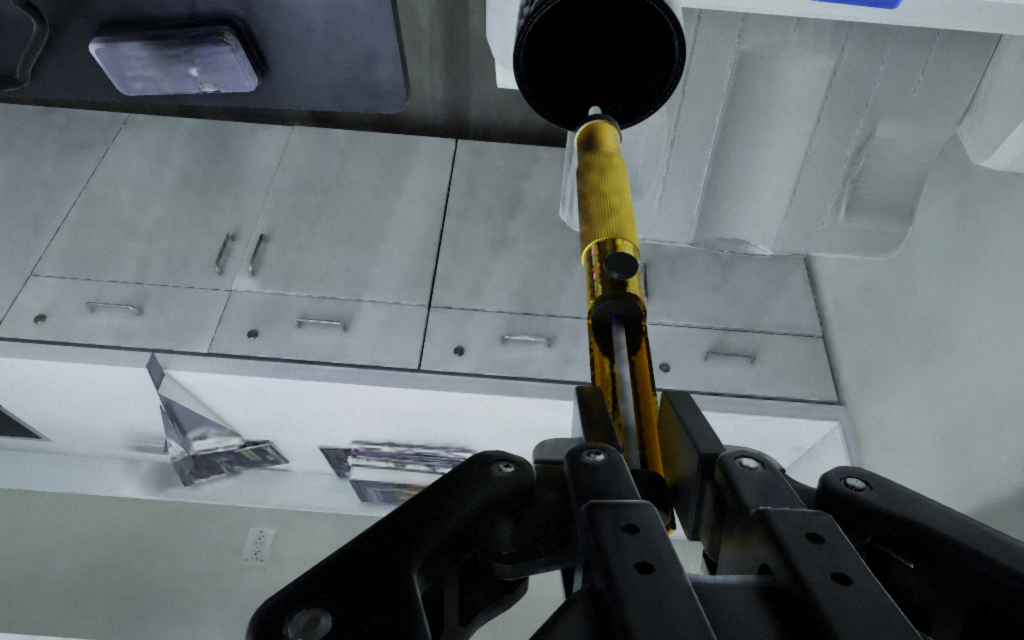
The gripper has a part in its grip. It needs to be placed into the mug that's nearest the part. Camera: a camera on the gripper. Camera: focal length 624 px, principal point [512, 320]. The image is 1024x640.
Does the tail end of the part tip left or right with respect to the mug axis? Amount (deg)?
Right, 3°
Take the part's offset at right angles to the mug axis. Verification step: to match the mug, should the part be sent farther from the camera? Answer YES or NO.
YES
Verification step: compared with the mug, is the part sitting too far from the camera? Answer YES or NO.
NO
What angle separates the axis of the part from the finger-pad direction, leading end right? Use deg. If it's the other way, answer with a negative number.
0
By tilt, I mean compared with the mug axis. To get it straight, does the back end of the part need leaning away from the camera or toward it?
Away from the camera
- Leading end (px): [594, 111]
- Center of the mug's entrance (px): [597, 67]
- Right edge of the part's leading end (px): [601, 110]
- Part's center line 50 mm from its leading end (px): [602, 178]
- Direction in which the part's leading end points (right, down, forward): [0.03, -0.75, 0.66]
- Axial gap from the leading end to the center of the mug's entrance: 53 mm
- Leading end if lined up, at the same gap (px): [597, 136]
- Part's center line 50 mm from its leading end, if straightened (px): [594, 191]
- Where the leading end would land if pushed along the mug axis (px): [595, 41]
